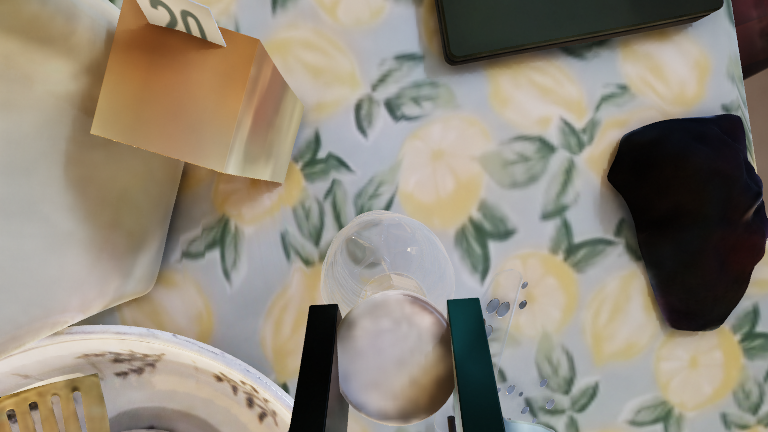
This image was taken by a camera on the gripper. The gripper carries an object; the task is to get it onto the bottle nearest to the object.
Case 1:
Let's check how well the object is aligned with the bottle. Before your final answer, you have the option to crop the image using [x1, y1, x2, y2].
[270, 210, 470, 410]
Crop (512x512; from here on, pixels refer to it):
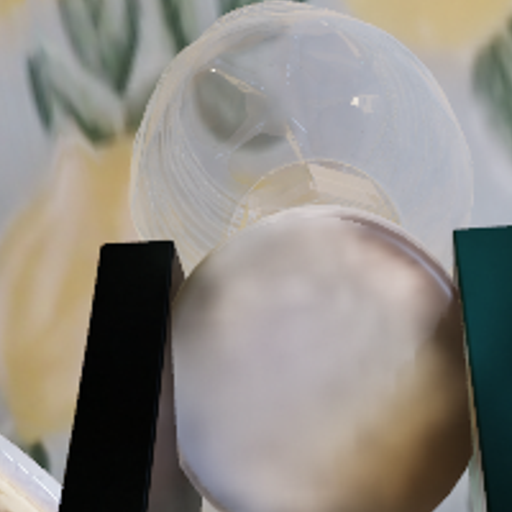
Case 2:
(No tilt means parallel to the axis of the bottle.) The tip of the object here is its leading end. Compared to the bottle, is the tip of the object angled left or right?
Right.
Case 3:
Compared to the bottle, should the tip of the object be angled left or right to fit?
Left.
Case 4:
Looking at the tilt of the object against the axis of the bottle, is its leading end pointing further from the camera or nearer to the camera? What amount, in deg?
Further, 11°
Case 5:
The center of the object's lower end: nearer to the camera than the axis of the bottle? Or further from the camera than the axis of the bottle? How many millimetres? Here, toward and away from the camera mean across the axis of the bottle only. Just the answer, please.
Nearer, 1 mm
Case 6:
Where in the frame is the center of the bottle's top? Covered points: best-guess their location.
(322, 269)
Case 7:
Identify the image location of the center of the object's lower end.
(327, 350)
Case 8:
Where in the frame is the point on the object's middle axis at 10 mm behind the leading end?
(321, 373)
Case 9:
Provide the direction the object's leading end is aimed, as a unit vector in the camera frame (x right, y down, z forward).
[0.09, 0.12, 0.99]
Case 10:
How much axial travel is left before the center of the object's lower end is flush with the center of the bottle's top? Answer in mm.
29 mm
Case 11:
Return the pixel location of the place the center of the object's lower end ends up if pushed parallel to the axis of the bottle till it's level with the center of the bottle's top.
(309, 266)
